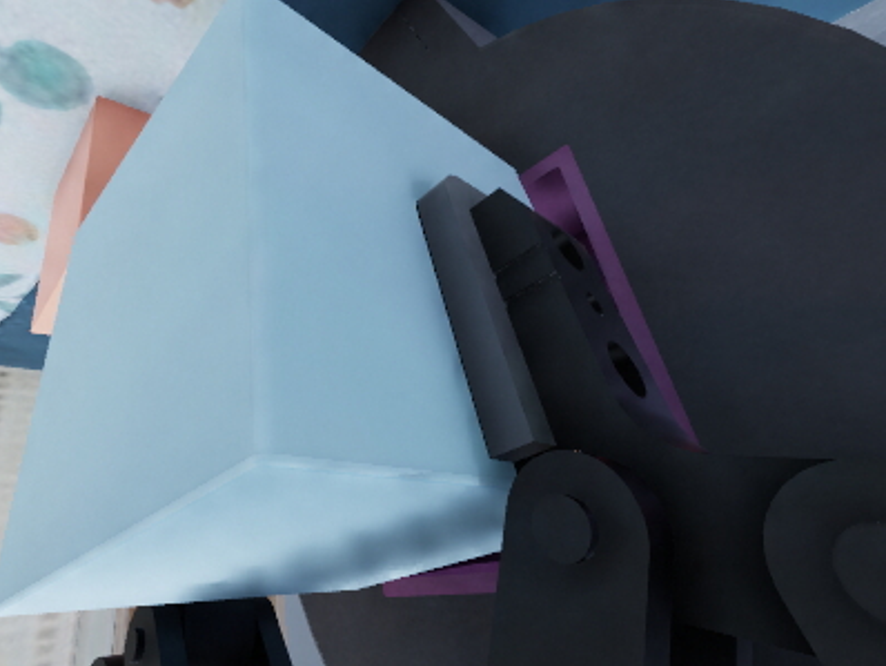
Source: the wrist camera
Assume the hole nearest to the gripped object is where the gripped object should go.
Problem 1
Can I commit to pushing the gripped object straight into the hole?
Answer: No. Swing the gripped object's back end 6° toward the bottom of the picture and 2° away from the viewer, pivoting on its leading end. Twist it 7° clockwise, as seen from its back end. Then guide it straight in.

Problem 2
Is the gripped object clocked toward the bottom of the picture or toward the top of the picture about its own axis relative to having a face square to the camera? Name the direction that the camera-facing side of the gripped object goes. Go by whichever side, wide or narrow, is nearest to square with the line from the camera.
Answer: up
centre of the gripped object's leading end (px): x=438, y=375
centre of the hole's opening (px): x=471, y=382
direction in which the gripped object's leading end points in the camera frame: [0.76, 0.31, 0.57]

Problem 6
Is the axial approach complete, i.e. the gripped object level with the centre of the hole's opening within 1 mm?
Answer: no
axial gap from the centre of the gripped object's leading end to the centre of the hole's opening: 1.2 cm
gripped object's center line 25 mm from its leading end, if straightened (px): x=348, y=364
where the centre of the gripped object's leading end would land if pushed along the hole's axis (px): x=473, y=379
